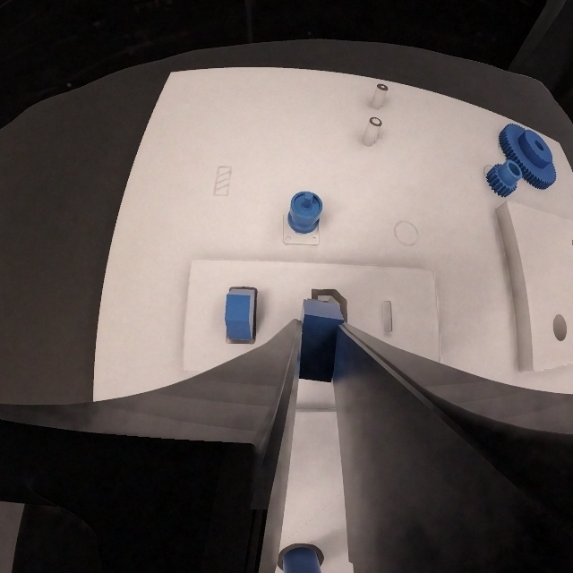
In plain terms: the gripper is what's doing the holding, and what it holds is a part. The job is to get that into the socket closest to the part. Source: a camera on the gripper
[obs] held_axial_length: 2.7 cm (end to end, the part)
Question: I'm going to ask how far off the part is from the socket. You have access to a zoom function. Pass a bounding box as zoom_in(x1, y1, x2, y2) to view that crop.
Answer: zoom_in(250, 240, 390, 380)
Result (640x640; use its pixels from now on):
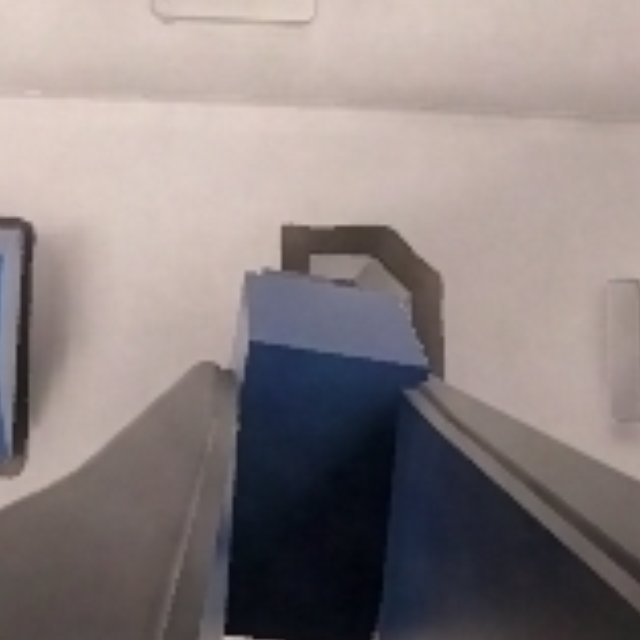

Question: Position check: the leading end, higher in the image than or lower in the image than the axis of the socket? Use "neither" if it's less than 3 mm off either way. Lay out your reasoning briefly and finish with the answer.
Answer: Leading end at (292, 369), socket at (361, 349)
Gap along the axis ≈ 12.6 mm
Pushed straight in, it lands at (273, 389)
Its miss has a component of 39.6 px down in the image
Scale that way ≈ 10.64 px/mm
Offset = 39.6 / 10.64 = 3.7 mm
Final answer: Lower

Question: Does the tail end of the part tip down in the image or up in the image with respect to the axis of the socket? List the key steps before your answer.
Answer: Leading end at (292, 369)
20 mm back along its center line: (306, 465)
If it were straight, that would be at (333, 328)
The difference has a component of 132.8 px down in the image
At about 14.36 px/mm, that's 132.8 / 14.36 = 9.2 mm
Its tail end leans asin(9.2 / 20) = 27° that way, so its leading end points up in the image
Final answer: Down

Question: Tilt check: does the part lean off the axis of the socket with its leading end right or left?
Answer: Right

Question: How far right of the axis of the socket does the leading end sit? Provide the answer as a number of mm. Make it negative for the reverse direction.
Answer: -8.5
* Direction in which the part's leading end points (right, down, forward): [0.04, -0.22, 0.97]
